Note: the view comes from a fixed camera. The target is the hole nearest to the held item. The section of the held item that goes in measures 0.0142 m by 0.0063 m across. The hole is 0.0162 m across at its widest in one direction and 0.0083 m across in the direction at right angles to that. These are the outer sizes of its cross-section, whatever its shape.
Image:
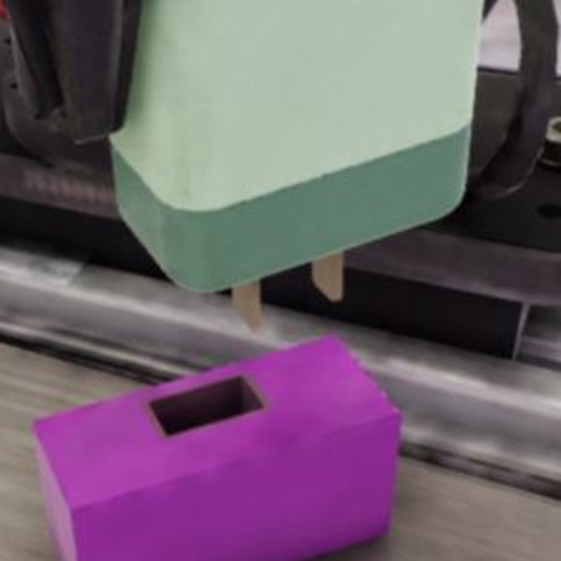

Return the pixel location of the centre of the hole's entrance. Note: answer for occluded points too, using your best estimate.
(205, 405)
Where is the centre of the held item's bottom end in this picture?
(287, 305)
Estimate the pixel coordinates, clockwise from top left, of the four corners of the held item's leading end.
(232, 308), (320, 278), (343, 301), (252, 332)
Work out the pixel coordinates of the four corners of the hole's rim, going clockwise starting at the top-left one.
(147, 402), (242, 375), (265, 407), (167, 436)
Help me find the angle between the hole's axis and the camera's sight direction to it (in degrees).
47°
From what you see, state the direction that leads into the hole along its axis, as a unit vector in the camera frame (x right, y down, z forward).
[0.13, 0.78, 0.61]
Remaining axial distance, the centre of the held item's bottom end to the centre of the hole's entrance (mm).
20 mm
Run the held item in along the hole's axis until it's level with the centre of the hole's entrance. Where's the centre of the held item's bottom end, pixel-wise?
(284, 407)
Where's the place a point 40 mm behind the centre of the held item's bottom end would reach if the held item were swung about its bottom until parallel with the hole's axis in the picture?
(295, 45)
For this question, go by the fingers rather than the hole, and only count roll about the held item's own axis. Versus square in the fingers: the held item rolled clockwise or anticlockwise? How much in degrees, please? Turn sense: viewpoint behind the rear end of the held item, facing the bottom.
0°
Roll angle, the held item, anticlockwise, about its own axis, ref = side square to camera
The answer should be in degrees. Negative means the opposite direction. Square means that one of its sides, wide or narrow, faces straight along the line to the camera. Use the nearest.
28
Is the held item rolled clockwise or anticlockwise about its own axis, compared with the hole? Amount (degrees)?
anticlockwise, 2°
